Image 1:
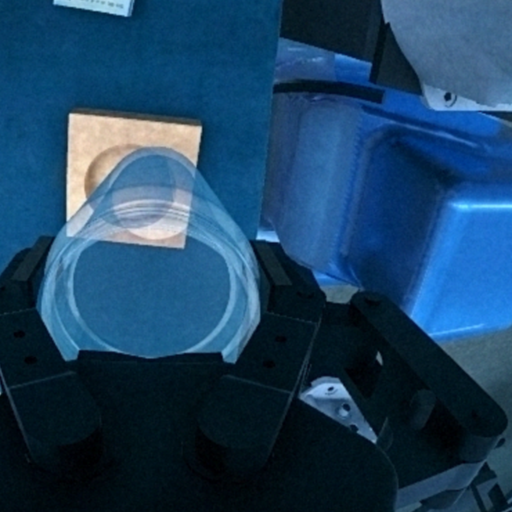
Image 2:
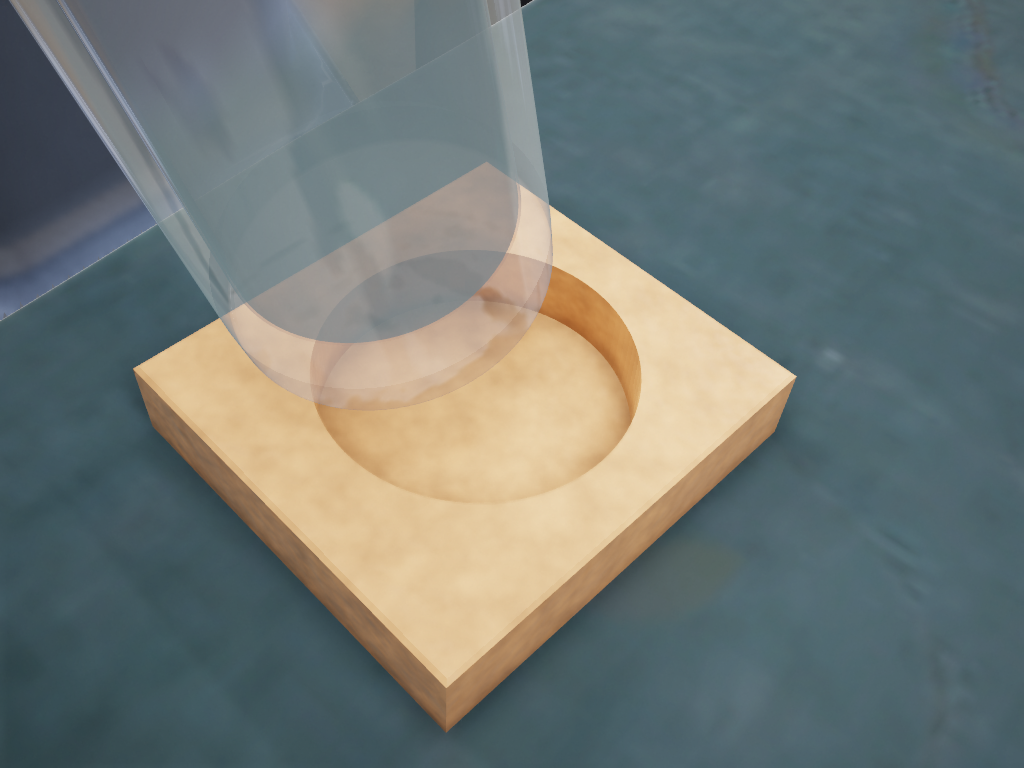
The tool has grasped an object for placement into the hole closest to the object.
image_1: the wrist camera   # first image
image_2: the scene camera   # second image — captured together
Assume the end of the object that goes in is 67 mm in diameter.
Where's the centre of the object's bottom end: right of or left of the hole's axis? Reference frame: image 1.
Right
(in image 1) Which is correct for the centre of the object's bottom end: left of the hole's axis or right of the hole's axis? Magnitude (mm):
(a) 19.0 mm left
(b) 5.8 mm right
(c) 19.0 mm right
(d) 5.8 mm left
c
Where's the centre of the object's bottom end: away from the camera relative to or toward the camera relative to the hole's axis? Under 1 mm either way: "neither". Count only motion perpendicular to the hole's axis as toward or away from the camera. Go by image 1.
Toward
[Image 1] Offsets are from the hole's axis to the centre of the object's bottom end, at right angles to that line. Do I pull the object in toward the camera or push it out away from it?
Push it out away from the camera, 7.3 mm.
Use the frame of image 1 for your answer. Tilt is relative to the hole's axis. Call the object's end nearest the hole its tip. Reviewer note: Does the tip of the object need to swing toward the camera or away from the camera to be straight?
The tip needs to swing 14° toward the camera.
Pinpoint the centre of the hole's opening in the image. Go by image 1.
[129, 188]
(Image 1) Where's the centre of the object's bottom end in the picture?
[155, 193]
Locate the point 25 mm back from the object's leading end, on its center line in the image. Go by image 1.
[155, 200]
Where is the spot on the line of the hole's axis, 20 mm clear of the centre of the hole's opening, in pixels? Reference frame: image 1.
[127, 199]
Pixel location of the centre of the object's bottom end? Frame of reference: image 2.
[389, 266]
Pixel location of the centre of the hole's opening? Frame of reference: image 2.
[477, 364]
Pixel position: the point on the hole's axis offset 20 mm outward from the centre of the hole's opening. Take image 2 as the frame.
[479, 297]
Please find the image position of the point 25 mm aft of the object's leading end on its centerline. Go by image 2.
[359, 186]
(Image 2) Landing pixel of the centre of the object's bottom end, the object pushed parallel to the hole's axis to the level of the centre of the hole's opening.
[392, 329]
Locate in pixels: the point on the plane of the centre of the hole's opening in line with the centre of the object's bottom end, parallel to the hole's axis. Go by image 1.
[156, 182]
